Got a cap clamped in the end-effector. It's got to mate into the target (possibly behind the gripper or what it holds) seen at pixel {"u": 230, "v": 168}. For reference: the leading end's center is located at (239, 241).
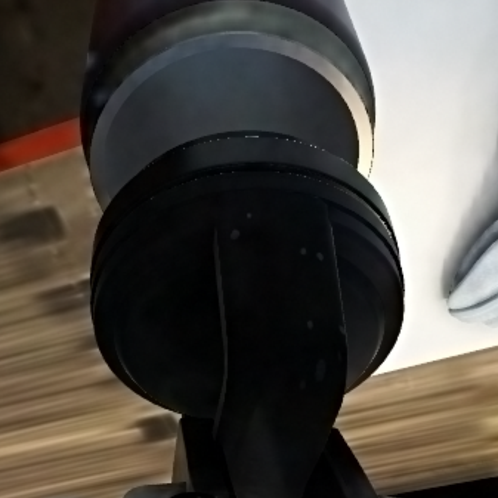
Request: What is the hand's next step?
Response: Swing the cap's rear end 2° toward the camera, pivoting on its leading end. Shift the cap 10.5 mm toward the camera. Then guide it straight in.
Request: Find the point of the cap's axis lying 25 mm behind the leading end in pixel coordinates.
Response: (245, 309)
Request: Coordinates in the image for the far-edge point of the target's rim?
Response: (239, 264)
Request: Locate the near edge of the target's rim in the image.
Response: (217, 47)
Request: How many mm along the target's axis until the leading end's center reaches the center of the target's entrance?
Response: 19.0 mm
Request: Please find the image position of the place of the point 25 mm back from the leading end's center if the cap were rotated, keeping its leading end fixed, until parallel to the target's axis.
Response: (245, 306)
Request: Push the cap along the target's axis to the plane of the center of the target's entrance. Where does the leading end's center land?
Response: (234, 199)
